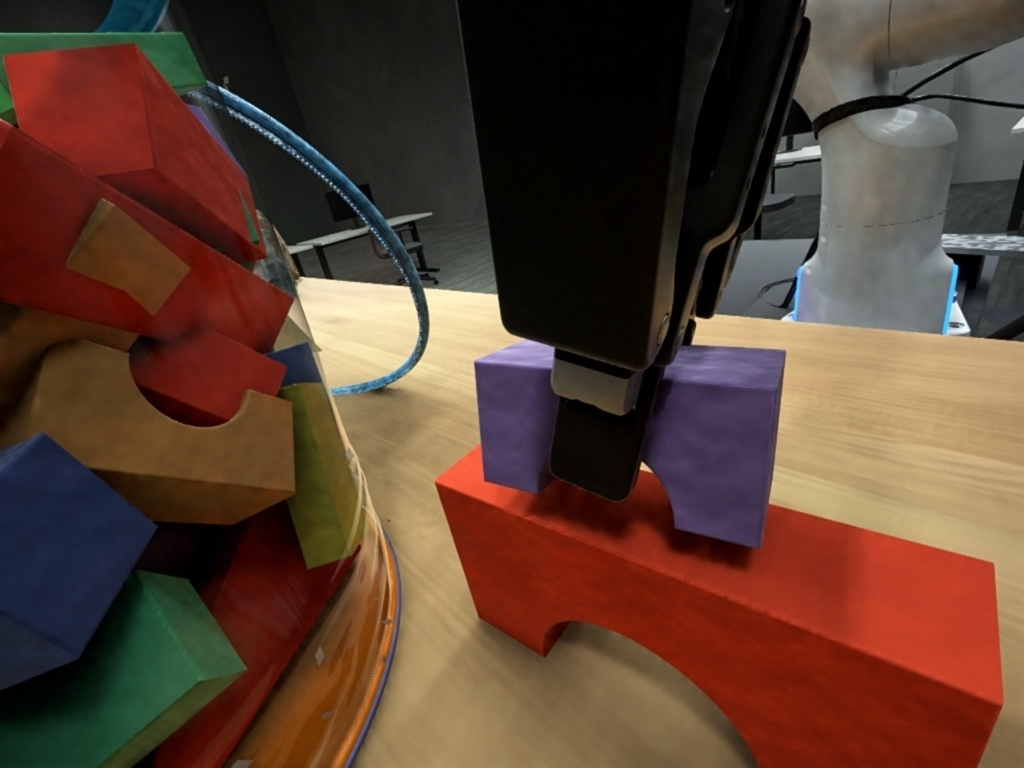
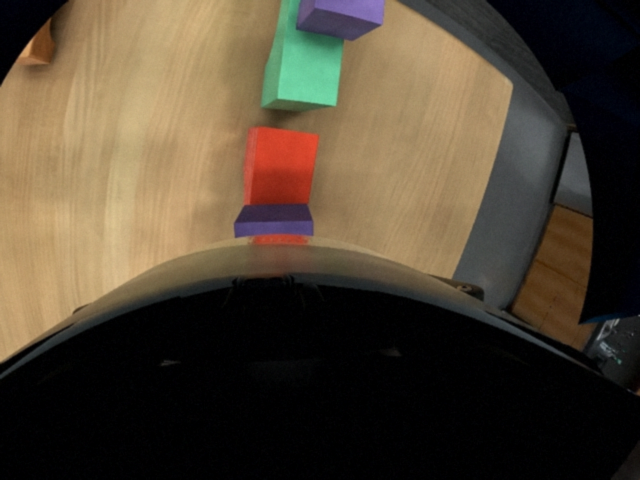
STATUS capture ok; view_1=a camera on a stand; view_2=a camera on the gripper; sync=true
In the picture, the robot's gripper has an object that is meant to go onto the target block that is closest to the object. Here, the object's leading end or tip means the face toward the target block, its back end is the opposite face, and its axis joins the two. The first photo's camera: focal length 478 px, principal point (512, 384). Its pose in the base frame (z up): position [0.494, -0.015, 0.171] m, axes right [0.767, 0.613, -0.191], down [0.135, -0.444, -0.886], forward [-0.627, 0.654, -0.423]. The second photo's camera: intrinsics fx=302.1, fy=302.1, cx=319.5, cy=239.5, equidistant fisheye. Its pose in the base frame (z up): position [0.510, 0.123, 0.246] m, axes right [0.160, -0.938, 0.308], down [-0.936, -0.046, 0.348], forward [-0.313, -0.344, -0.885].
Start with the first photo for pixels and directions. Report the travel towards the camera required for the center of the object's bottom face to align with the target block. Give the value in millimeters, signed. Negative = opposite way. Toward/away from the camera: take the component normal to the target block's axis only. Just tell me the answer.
1.8
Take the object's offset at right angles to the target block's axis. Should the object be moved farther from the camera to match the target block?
No
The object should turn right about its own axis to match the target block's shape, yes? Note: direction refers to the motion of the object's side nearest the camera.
No
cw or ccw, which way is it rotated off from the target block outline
ccw
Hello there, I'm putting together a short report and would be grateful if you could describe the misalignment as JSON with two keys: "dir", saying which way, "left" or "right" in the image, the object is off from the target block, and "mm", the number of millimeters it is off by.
{"dir": "left", "mm": 5.1}
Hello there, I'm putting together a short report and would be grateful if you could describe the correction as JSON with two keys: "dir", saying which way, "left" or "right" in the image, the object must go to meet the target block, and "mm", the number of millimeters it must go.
{"dir": "right", "mm": 5.1}
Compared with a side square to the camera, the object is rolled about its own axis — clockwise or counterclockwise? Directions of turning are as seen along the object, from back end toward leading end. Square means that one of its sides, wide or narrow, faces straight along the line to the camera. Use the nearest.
Clockwise
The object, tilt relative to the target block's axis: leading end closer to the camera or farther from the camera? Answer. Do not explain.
Closer
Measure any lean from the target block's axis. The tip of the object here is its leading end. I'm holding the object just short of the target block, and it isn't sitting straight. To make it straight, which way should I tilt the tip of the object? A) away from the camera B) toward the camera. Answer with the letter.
A
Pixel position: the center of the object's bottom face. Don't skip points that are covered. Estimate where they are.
(623, 480)
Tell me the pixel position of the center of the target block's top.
(644, 511)
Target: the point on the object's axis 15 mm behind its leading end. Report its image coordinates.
(624, 432)
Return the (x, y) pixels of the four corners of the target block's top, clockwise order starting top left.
(431, 481), (496, 430), (996, 560), (1007, 710)
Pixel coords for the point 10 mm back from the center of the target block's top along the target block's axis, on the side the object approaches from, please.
(642, 484)
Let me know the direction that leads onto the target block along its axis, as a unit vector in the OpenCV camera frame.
[0.19, 0.89, 0.42]
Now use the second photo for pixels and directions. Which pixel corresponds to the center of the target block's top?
(274, 249)
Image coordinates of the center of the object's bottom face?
(277, 263)
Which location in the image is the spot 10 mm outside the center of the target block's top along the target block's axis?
(277, 255)
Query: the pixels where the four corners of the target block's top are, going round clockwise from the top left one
(258, 125), (320, 134), (288, 340), (239, 342)
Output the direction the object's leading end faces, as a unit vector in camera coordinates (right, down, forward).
[-0.11, -0.33, 0.94]
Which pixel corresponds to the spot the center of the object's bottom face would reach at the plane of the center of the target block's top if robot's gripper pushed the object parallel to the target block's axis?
(274, 256)
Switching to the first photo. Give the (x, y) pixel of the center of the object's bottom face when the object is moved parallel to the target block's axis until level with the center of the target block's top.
(626, 508)
